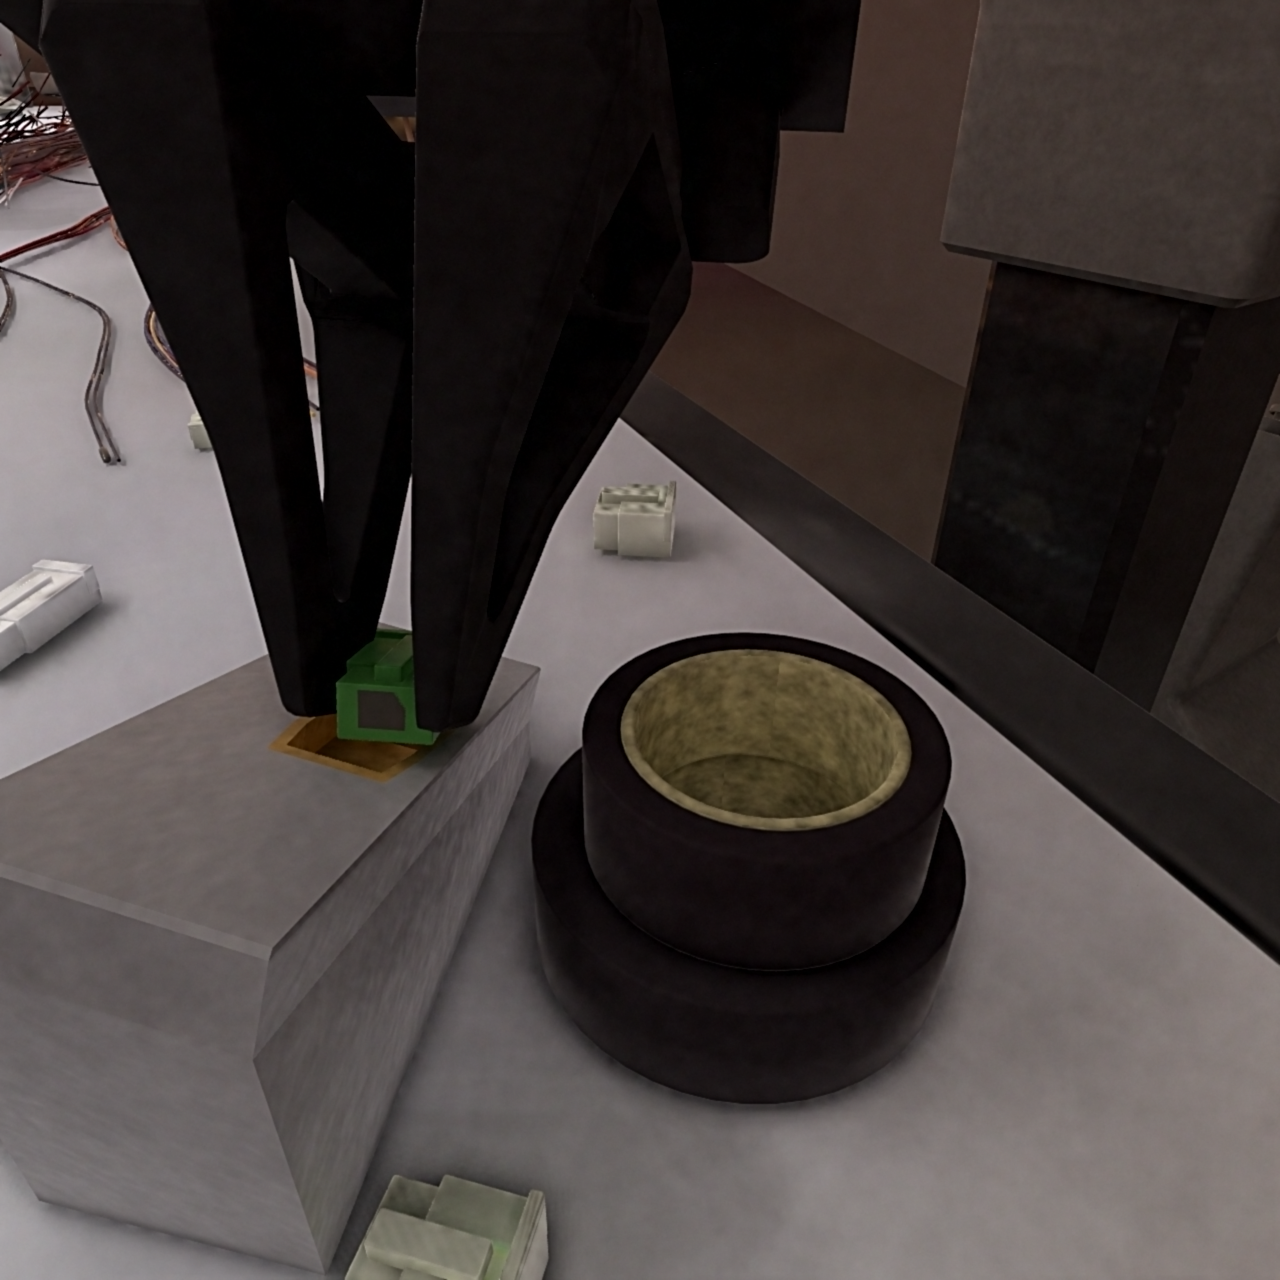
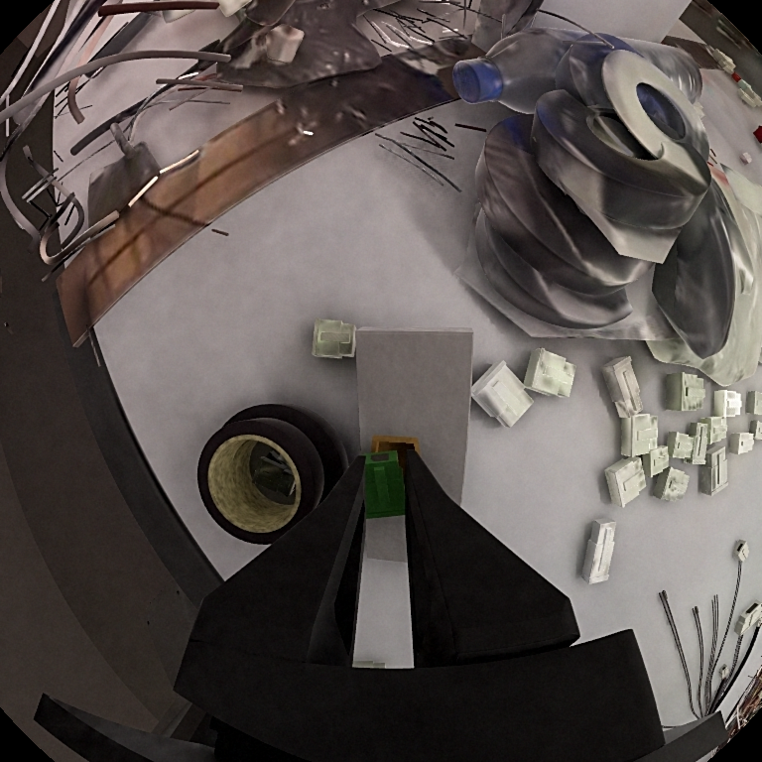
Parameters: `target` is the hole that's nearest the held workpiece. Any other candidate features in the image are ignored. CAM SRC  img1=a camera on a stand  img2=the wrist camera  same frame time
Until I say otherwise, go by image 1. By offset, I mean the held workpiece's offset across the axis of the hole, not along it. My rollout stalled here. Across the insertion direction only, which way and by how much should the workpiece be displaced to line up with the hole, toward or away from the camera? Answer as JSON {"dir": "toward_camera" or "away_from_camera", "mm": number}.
{"dir": "toward_camera", "mm": 0.7}

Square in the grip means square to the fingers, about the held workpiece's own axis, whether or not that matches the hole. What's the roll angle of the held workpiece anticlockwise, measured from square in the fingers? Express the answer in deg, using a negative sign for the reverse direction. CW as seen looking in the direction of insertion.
8

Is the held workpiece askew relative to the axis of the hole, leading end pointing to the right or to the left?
right

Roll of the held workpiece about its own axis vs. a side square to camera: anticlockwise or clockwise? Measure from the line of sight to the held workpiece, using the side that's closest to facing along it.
clockwise

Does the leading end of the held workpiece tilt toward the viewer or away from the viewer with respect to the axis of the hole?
toward

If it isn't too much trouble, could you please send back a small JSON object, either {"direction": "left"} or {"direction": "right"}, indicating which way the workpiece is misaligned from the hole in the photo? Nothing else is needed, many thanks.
{"direction": "right"}

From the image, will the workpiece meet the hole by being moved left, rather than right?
Yes

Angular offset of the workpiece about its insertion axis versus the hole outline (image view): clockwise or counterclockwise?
counterclockwise
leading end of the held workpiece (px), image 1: (407, 717)
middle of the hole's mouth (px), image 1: (370, 730)
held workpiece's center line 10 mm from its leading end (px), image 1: (406, 646)
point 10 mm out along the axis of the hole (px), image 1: (382, 661)
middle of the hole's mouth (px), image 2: (395, 470)
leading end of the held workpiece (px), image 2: (383, 477)
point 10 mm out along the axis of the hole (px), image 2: (390, 485)
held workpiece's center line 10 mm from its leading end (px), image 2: (382, 493)
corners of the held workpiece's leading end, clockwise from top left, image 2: (358, 453), (399, 448), (406, 499), (367, 503)
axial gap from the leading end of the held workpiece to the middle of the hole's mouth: 2.3 mm
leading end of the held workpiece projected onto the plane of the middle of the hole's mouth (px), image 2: (384, 474)
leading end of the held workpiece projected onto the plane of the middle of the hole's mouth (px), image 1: (404, 733)

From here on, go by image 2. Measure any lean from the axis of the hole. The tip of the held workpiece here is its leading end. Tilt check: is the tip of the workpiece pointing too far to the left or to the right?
left
